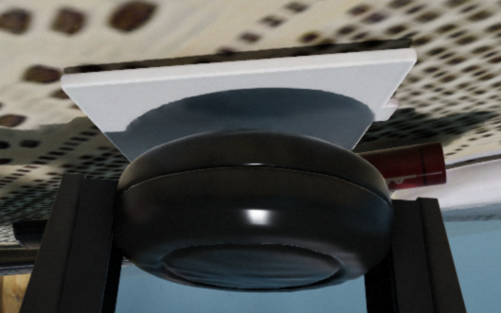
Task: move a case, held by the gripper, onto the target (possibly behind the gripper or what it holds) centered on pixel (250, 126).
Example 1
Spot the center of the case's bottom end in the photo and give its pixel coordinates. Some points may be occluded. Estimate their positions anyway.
[253, 175]

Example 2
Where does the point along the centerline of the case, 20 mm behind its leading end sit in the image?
[251, 255]

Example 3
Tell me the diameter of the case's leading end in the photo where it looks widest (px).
220 px

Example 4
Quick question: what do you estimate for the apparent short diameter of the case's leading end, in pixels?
91 px

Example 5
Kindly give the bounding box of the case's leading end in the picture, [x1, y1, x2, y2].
[144, 121, 363, 212]

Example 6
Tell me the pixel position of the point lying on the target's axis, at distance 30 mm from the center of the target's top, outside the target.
[261, 248]

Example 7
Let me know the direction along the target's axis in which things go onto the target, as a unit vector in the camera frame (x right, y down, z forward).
[-0.08, -0.98, 0.17]

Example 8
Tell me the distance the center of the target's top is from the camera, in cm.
13.8 cm

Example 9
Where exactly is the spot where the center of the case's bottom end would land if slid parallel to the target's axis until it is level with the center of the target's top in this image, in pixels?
[249, 125]

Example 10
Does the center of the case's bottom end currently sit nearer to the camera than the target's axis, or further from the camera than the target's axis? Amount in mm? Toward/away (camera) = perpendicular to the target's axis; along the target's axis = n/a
nearer, 0.8 mm

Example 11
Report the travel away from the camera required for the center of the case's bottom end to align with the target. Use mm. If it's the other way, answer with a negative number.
0.8

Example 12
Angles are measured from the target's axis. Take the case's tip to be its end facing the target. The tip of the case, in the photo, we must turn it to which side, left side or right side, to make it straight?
left

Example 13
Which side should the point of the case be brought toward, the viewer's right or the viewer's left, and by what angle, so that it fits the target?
The viewer's left, 6°

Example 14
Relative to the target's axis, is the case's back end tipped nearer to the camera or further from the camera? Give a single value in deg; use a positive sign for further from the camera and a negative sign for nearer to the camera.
-12
